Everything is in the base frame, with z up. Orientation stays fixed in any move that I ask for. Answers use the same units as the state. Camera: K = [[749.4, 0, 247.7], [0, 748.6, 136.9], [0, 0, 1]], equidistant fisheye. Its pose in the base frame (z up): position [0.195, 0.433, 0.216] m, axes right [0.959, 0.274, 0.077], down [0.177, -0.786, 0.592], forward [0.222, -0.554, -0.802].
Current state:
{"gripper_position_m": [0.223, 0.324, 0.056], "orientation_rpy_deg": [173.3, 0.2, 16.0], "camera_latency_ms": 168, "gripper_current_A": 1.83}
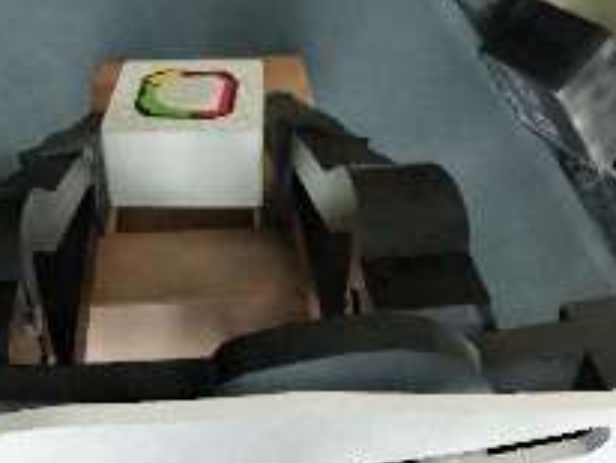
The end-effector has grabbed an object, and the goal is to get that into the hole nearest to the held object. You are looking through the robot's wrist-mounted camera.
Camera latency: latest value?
168 ms
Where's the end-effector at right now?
[0.223, 0.324, 0.056]
